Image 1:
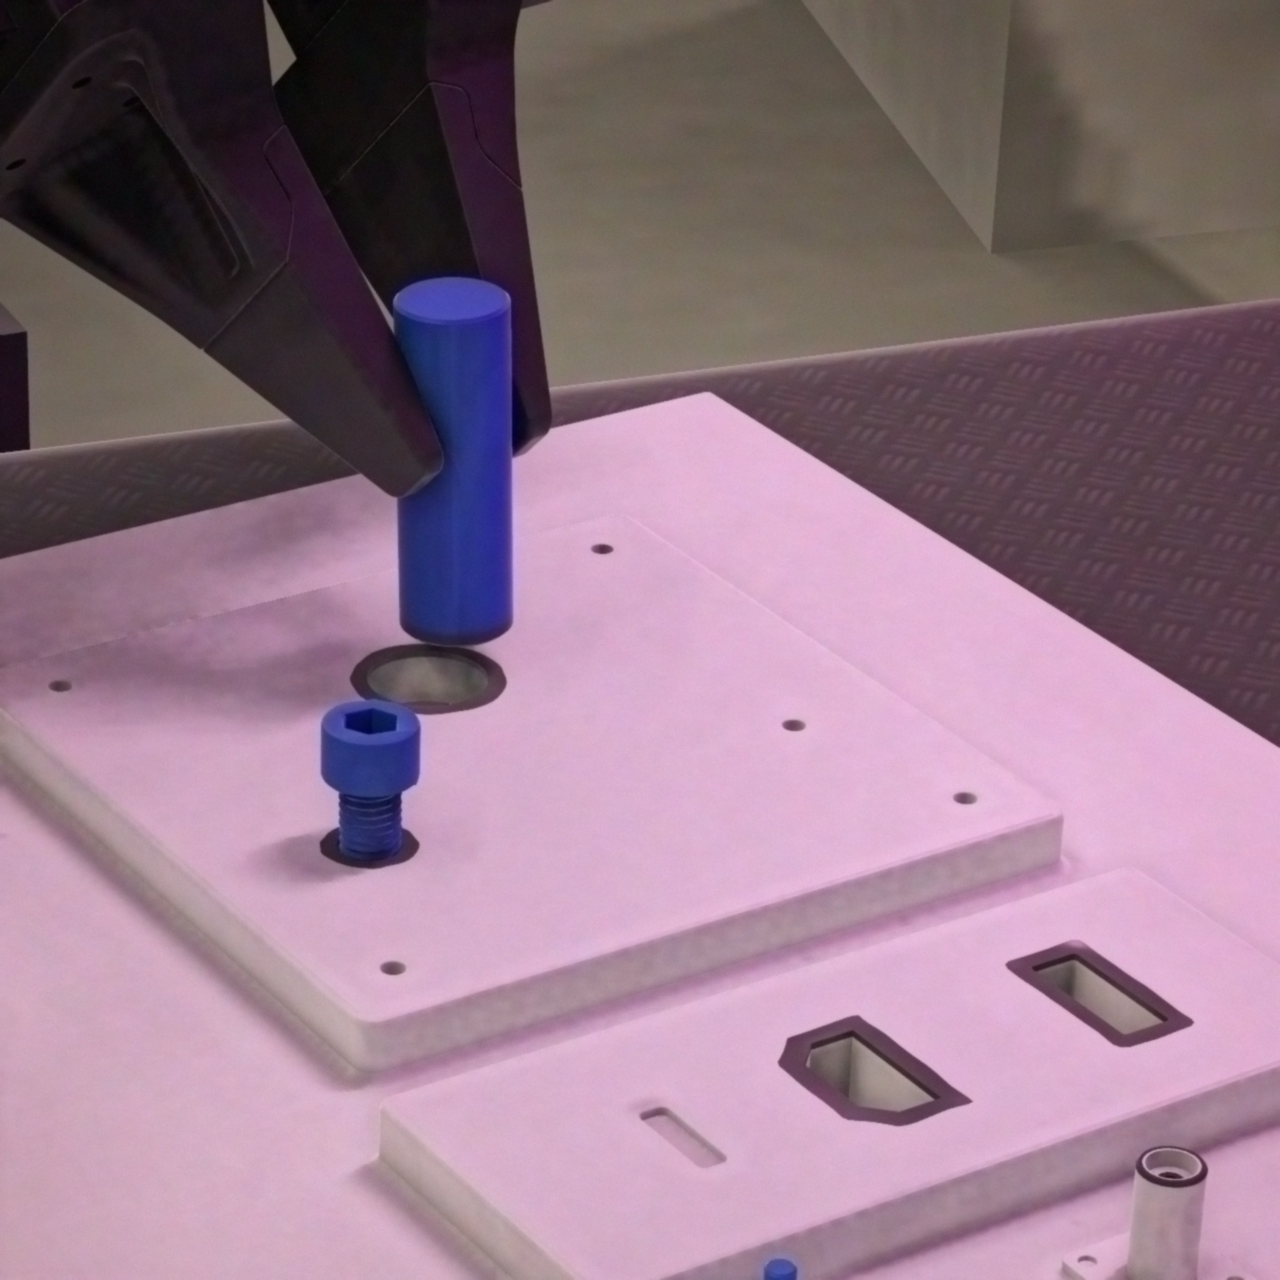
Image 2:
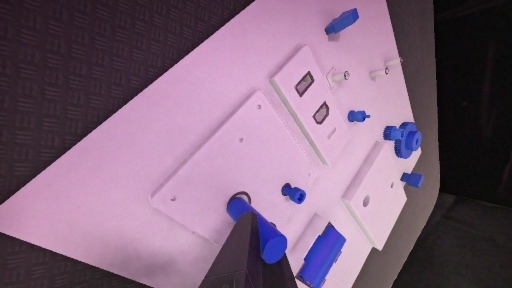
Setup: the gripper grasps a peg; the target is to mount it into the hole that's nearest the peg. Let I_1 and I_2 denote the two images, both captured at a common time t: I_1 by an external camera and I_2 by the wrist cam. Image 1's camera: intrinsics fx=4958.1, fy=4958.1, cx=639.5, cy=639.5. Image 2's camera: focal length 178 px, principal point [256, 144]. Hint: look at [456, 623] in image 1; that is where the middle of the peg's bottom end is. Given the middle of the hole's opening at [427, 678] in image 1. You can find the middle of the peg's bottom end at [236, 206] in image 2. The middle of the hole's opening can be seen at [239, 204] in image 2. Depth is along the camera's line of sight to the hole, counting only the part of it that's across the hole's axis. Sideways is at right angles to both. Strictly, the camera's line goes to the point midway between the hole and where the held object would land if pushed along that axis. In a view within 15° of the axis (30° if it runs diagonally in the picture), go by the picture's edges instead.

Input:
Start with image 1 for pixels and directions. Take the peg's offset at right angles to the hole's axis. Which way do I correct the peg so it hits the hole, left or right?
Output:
left
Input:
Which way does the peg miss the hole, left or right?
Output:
right
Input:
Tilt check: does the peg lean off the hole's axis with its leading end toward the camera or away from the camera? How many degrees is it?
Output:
0 deg
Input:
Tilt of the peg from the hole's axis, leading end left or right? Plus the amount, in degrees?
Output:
Right, 2 deg
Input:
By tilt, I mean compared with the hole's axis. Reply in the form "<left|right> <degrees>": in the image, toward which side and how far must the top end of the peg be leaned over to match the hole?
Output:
right 2
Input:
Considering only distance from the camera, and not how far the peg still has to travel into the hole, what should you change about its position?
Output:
Move it closer to the camera
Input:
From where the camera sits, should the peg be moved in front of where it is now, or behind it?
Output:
in front
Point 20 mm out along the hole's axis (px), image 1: [429, 550]
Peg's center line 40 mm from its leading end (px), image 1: [453, 363]
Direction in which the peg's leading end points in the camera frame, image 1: [-0.01, 0.89, 0.45]
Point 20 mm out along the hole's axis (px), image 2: [251, 216]
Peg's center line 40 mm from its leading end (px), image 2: [265, 238]
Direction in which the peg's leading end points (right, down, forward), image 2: [-0.52, -0.16, 0.84]
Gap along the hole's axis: 0.0062 m
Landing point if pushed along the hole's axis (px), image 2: [232, 203]
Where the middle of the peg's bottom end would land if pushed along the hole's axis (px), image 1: [455, 662]
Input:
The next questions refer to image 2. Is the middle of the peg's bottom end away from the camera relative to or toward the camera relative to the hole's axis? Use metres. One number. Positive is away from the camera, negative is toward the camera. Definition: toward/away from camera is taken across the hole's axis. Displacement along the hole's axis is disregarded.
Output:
-0.0059
